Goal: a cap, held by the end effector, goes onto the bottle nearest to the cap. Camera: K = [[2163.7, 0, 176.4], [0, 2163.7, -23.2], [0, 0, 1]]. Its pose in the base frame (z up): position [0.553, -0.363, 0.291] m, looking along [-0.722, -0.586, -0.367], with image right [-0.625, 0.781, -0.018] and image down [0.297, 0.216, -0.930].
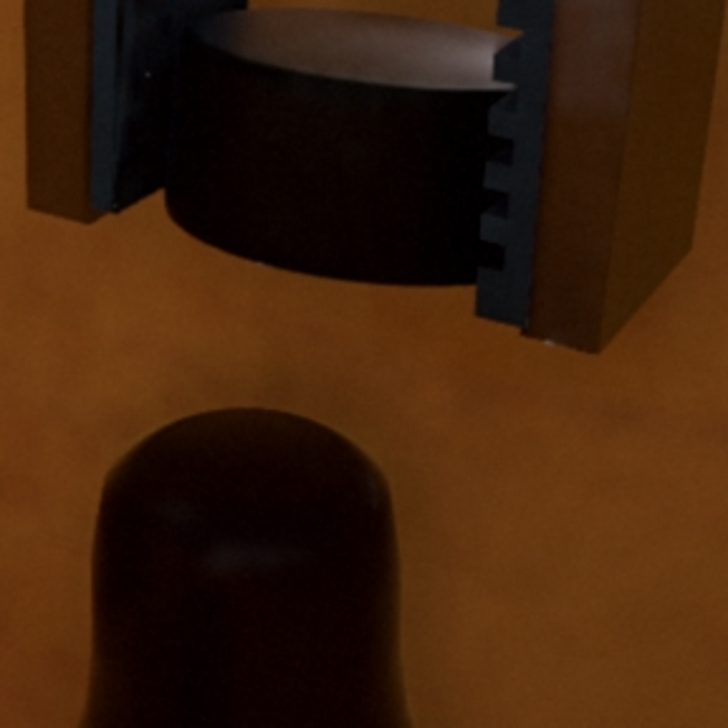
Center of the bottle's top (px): (245, 464)
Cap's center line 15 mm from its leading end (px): (378, 44)
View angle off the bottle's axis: 56 degrees
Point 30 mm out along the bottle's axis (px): (242, 152)
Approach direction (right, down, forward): [0.02, 0.93, 0.37]
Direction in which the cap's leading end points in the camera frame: [-0.09, 0.98, 0.17]
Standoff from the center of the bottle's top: 25.3 mm
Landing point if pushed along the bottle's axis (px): (354, 492)
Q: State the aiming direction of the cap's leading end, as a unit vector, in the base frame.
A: [0.23, 0.04, -0.97]
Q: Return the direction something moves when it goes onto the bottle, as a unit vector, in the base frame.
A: [0.00, 0.00, -1.00]
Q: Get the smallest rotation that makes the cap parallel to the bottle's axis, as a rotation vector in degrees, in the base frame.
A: [-2, 13, 0]
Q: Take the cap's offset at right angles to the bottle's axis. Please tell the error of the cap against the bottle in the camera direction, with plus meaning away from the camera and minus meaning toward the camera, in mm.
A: -3.8 mm
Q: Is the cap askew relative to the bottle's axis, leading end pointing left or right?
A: Left
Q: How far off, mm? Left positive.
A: -9.3 mm
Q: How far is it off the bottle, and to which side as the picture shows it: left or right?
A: 9.3 mm to the right
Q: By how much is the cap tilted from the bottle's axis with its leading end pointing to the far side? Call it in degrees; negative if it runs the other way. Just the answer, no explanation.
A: -12
